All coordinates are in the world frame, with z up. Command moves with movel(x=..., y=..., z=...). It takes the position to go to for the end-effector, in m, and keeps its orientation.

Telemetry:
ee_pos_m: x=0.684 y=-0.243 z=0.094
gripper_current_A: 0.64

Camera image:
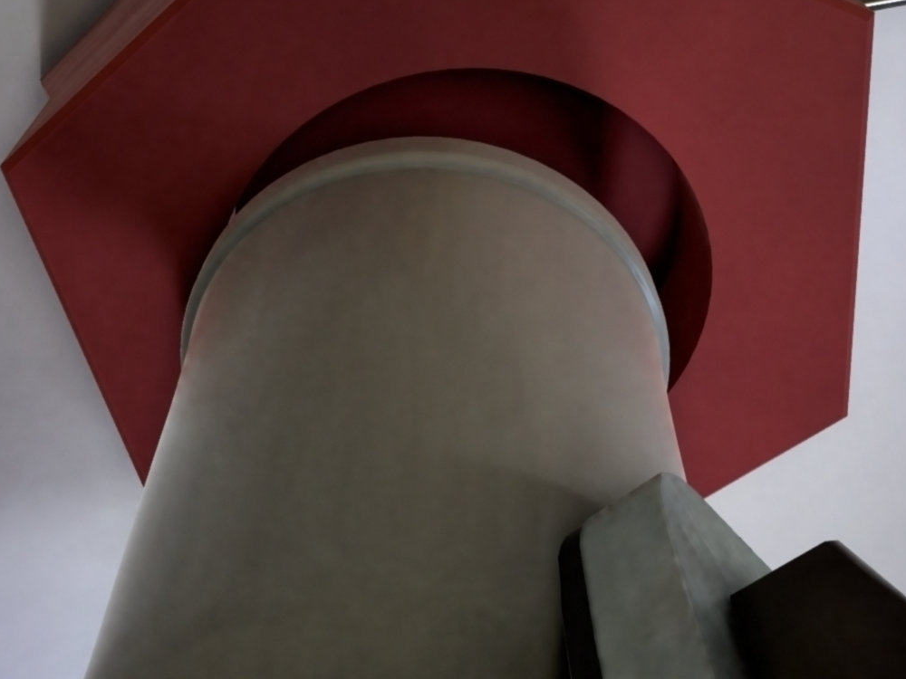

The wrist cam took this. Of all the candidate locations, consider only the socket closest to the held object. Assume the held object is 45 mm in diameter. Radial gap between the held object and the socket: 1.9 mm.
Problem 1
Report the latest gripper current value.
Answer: 0.64 A
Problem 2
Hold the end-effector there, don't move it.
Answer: movel(x=0.684, y=-0.243, z=0.094)
